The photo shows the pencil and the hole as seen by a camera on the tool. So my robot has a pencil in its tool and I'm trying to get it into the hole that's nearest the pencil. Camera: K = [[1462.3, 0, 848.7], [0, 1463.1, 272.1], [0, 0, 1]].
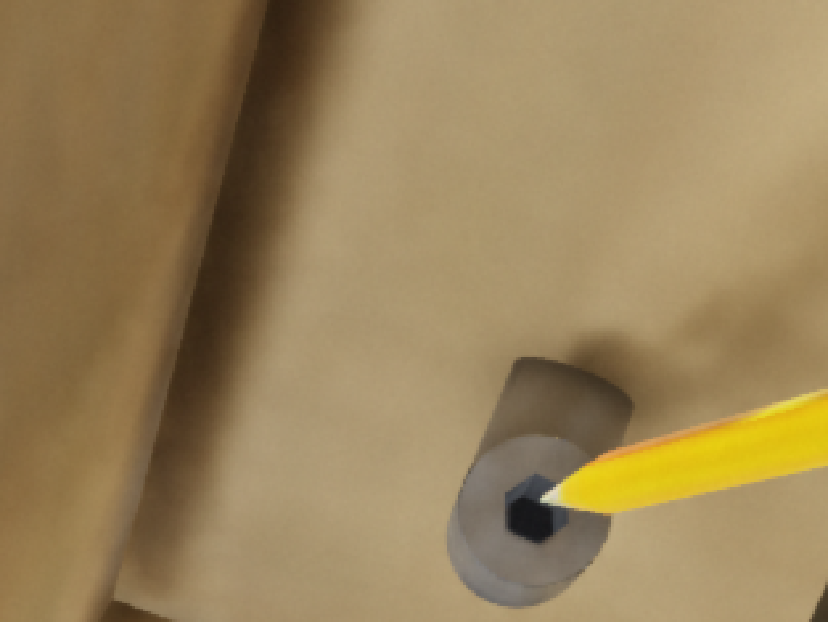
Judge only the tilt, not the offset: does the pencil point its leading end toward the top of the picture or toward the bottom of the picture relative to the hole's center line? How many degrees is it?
up, 4°
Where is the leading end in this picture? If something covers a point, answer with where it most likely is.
(541, 499)
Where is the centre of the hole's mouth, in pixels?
(536, 508)
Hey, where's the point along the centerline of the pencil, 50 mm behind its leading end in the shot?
(736, 450)
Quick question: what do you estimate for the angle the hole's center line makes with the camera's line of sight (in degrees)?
14°
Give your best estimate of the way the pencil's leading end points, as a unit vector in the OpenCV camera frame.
[-0.60, 0.23, 0.76]
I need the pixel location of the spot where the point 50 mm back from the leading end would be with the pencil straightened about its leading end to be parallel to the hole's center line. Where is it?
(603, 401)
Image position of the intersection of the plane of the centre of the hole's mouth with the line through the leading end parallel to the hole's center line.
(535, 509)
